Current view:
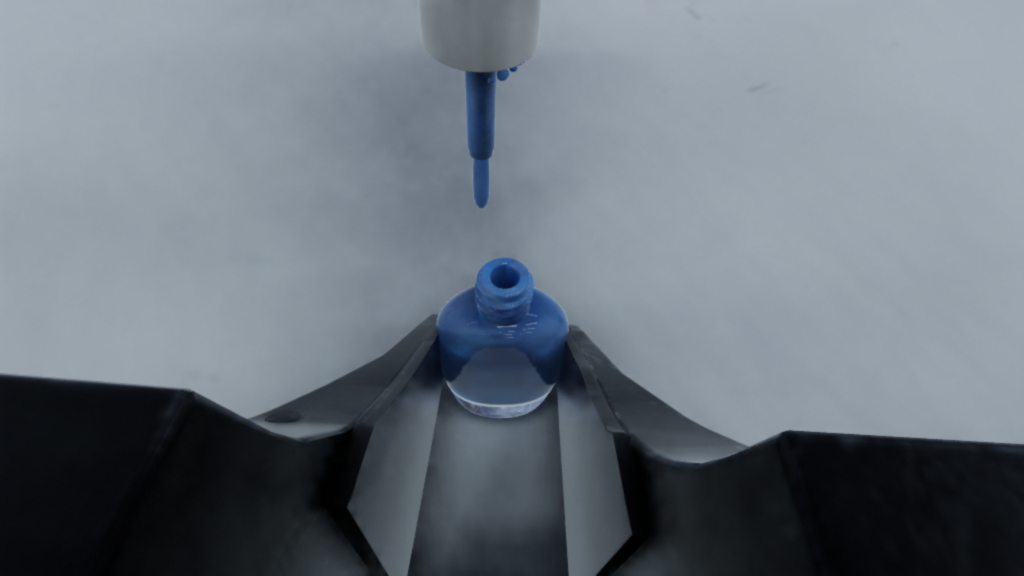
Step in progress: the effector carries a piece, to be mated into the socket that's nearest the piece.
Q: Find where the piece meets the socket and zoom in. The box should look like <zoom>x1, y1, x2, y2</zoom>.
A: <zoom>370, 70, 620, 320</zoom>
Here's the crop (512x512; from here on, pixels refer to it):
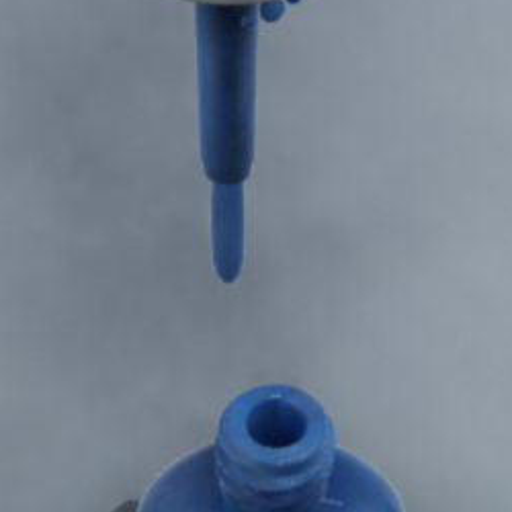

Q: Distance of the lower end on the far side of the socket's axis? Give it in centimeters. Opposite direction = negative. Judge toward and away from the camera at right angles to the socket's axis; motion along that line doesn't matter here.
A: 0.5

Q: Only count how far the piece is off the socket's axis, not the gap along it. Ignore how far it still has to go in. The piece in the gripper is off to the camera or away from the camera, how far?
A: Away from the camera, 5 mm.

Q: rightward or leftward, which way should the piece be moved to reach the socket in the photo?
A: rightward

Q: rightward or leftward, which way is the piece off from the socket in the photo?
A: leftward

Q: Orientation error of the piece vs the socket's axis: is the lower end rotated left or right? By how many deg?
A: 0.3° right

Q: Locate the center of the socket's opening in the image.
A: (276, 422)

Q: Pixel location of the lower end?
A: (228, 278)

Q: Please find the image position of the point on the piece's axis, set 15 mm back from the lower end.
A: (227, 153)

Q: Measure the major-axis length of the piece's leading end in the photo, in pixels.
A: 29

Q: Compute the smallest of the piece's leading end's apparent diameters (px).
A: 21

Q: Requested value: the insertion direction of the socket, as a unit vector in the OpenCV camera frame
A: [-0.05, 0.58, 0.81]

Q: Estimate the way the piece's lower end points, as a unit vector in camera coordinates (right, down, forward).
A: [-0.04, 0.57, 0.82]

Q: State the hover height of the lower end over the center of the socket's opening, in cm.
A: 1.6

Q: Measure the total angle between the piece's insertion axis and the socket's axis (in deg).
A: 1.4
